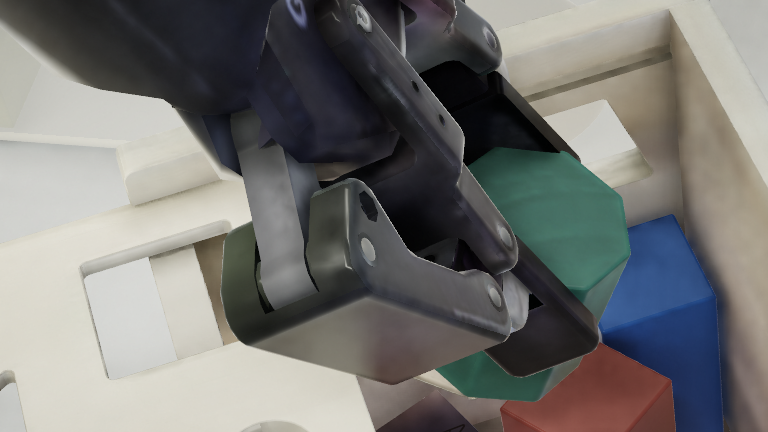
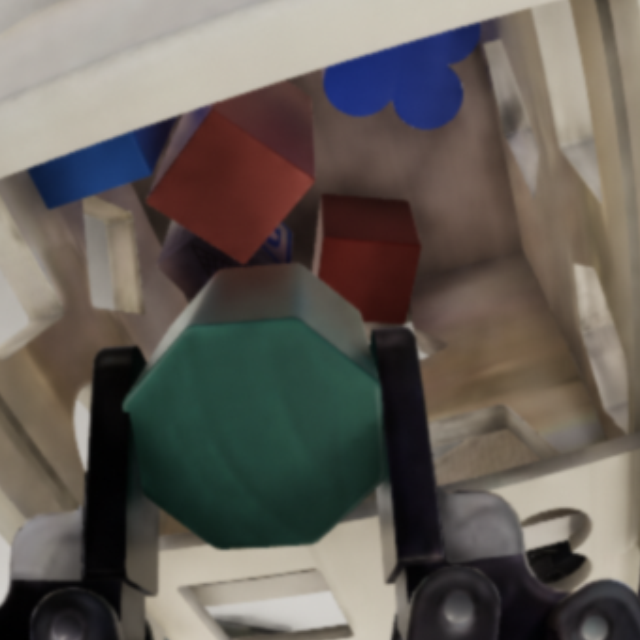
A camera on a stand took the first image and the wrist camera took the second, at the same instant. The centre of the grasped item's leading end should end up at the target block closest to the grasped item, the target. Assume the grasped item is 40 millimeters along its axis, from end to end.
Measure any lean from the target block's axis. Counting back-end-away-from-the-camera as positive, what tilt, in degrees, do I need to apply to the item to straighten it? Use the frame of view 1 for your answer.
2 degrees
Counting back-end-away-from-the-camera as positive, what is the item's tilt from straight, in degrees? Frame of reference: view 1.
-2 degrees
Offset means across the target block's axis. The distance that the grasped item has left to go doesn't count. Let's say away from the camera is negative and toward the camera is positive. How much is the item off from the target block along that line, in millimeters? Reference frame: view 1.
+8.6 mm
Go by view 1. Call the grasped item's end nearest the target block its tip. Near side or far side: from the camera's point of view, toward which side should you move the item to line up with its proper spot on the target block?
Far side
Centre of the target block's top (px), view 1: (585, 393)
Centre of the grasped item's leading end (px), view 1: (492, 329)
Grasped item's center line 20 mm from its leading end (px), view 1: (516, 273)
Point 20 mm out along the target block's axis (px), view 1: (578, 340)
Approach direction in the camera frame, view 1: [0.14, 0.66, 0.74]
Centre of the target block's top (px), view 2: (228, 192)
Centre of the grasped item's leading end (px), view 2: (267, 358)
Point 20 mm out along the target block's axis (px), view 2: (219, 234)
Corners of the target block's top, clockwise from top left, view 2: (210, 108), (318, 180), (244, 267), (142, 203)
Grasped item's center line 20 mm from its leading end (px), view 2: (262, 395)
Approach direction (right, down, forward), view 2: [0.09, -0.49, 0.87]
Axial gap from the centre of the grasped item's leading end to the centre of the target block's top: 39.1 mm
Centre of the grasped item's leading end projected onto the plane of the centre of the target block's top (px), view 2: (275, 256)
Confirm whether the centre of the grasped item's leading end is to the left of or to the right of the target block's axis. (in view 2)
Right
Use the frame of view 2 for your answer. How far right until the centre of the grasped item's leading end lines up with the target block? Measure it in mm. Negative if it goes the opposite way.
-13.1
